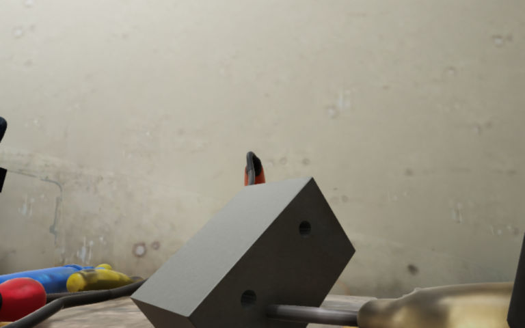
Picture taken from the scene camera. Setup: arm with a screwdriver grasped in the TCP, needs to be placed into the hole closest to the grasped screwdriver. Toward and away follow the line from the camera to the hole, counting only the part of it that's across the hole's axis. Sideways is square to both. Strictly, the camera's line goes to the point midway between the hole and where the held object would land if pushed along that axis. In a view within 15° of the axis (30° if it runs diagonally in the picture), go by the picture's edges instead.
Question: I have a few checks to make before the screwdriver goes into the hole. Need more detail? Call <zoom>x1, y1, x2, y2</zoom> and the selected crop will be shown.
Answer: <zoom>210, 178, 360, 328</zoom>
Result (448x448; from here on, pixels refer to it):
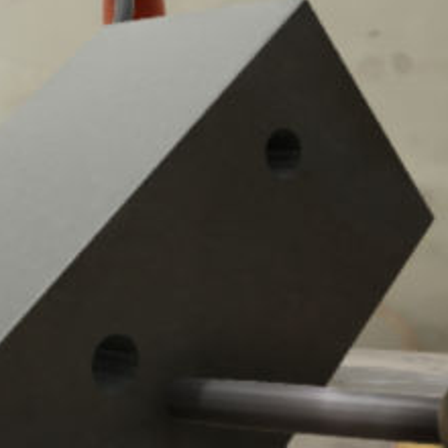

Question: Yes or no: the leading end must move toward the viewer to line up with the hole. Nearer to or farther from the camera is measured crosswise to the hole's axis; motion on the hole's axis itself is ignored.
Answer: yes

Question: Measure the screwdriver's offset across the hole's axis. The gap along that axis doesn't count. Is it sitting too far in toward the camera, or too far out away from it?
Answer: Too far out away from it

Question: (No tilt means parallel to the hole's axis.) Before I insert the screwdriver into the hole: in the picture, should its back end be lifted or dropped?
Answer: Dropped

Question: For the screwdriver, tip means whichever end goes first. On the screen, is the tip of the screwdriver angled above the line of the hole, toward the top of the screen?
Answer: No

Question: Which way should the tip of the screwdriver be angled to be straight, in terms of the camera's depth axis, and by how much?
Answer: Away from the camera, 3°

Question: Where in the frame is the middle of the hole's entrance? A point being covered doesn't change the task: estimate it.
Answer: (115, 362)

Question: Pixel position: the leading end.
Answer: (174, 398)

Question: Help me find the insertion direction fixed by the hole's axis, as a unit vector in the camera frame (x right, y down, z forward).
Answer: [-0.63, 0.13, 0.77]

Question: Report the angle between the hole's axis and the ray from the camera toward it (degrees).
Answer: 38

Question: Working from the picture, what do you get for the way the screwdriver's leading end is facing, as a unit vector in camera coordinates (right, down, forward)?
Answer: [-0.68, 0.21, 0.70]

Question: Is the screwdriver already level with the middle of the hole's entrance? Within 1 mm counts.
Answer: yes

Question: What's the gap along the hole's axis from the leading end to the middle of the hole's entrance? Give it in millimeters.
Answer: 0.8 mm

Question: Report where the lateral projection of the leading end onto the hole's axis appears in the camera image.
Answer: (120, 363)

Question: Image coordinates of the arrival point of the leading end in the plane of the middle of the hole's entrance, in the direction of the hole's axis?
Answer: (169, 397)
